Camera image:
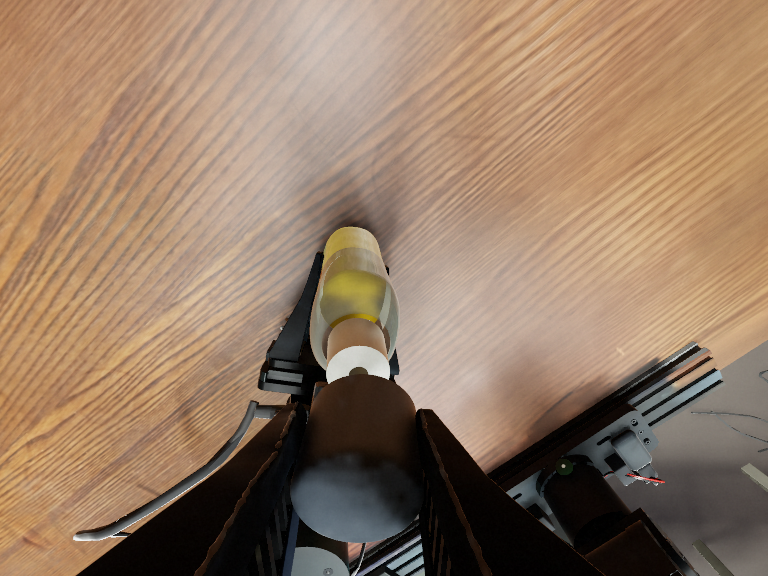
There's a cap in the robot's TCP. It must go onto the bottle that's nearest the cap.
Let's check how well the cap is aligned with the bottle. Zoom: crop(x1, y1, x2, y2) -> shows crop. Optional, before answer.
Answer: crop(250, 160, 610, 520)
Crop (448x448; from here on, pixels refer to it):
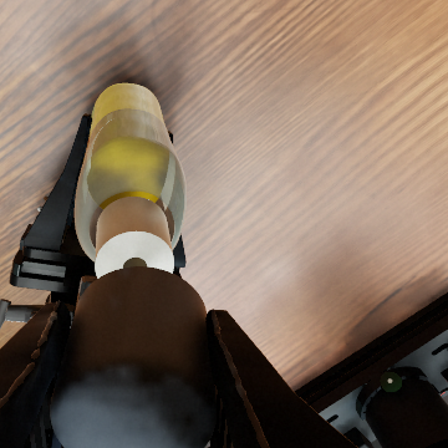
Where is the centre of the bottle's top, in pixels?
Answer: (135, 267)
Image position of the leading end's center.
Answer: (141, 322)
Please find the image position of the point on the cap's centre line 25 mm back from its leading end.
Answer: (133, 418)
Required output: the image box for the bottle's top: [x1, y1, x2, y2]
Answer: [95, 233, 174, 299]
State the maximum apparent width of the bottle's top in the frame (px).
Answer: 80 px
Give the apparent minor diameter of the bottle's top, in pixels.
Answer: 66 px
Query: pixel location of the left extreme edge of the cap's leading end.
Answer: (75, 323)
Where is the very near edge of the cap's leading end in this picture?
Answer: (137, 266)
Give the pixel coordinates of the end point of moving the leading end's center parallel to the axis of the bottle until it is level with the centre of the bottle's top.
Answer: (135, 243)
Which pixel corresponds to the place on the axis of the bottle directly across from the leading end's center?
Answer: (140, 351)
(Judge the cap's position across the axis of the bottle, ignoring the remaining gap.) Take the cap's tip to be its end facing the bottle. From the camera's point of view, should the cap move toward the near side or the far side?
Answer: Toward the far side.
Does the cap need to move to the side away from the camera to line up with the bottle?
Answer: Yes
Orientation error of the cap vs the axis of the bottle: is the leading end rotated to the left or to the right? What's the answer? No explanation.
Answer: right
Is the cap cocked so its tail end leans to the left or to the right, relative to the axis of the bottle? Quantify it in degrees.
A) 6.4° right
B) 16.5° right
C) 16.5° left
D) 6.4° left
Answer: D
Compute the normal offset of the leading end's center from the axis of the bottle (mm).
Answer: 9.1 mm
